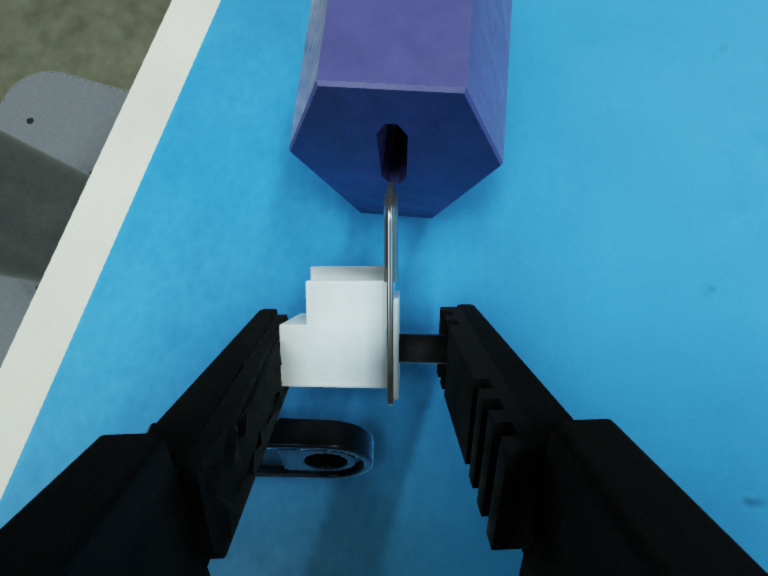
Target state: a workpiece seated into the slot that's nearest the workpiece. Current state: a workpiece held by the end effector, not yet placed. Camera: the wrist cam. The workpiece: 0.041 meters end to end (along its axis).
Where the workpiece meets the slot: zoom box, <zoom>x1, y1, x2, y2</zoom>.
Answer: <zoom>90, 90, 560, 560</zoom>
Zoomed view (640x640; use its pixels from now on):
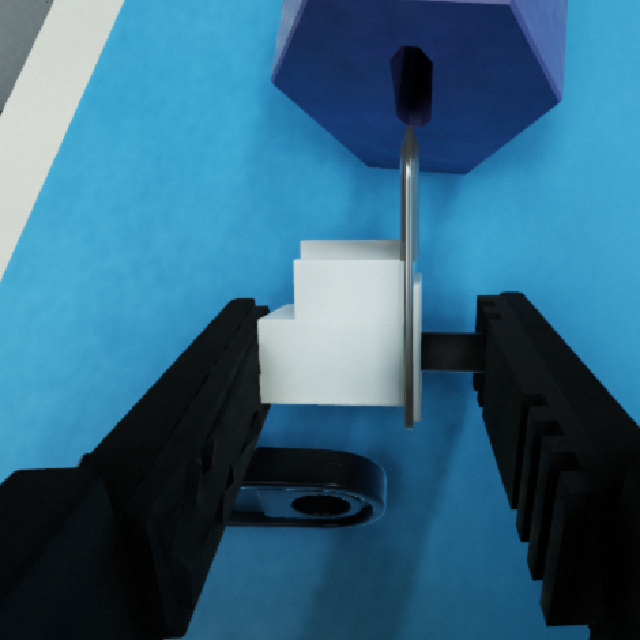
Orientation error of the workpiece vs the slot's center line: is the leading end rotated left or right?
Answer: left
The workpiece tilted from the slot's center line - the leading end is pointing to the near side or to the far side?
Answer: near side
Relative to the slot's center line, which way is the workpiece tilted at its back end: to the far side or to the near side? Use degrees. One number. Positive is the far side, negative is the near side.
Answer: 12.9
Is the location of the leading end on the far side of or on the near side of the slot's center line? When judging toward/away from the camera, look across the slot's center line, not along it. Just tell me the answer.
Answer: far side
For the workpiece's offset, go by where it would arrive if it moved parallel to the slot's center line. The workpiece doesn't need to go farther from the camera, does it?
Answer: No, it doesn't.
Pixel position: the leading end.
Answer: [410, 127]
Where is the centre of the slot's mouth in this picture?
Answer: [412, 93]
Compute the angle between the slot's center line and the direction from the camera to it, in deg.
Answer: 60.1°
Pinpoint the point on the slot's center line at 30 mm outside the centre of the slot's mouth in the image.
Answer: [389, 311]
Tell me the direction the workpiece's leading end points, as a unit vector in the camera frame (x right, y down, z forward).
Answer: [0.00, -1.00, -0.09]
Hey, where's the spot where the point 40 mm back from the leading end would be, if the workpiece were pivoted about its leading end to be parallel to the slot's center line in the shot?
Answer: [379, 418]
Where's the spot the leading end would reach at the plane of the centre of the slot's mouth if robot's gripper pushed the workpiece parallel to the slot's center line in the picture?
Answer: [413, 102]
